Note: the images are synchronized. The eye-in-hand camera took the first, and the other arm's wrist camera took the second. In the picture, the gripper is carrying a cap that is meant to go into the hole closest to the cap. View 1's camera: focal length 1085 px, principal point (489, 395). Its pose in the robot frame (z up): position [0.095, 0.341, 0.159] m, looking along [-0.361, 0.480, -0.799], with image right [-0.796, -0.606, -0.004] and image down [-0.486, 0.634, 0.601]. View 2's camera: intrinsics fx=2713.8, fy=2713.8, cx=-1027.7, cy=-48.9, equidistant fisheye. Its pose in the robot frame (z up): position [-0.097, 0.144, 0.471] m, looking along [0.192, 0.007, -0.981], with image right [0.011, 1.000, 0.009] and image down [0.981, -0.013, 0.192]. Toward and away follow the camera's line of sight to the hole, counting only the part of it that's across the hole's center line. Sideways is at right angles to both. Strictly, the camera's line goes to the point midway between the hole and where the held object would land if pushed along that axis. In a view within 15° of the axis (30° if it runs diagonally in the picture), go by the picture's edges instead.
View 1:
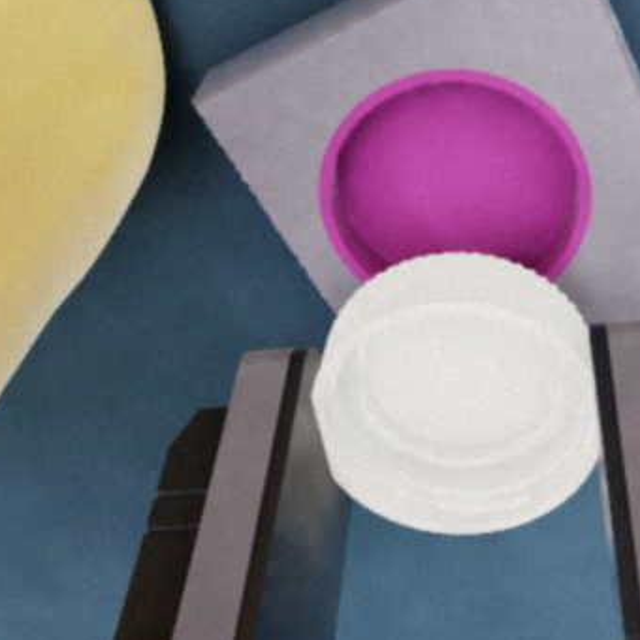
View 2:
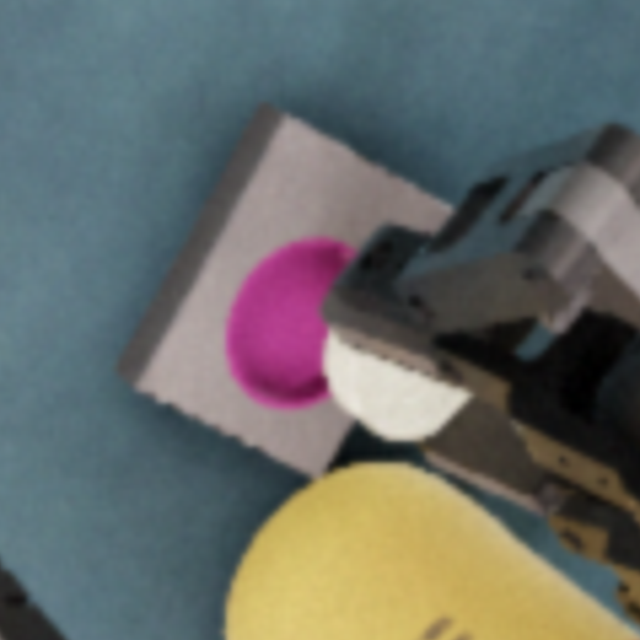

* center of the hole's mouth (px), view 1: (455, 202)
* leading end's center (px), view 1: (461, 365)
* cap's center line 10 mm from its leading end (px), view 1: (457, 423)
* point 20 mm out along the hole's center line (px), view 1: (449, 287)
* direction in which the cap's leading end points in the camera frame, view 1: [0.02, -0.60, 0.80]
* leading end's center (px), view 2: (391, 340)
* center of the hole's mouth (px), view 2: (303, 324)
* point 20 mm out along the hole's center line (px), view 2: (352, 359)
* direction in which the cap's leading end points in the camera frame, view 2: [-0.02, -0.20, 0.98]
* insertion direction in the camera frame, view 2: [-0.01, -0.19, 0.98]
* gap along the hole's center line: 25 mm
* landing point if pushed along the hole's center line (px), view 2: (327, 297)
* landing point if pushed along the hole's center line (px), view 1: (466, 249)
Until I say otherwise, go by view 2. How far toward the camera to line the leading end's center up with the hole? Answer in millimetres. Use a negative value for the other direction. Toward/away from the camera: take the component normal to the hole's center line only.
1
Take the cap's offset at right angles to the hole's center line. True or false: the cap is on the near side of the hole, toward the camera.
False
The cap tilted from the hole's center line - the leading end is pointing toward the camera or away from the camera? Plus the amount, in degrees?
toward, 0.7°
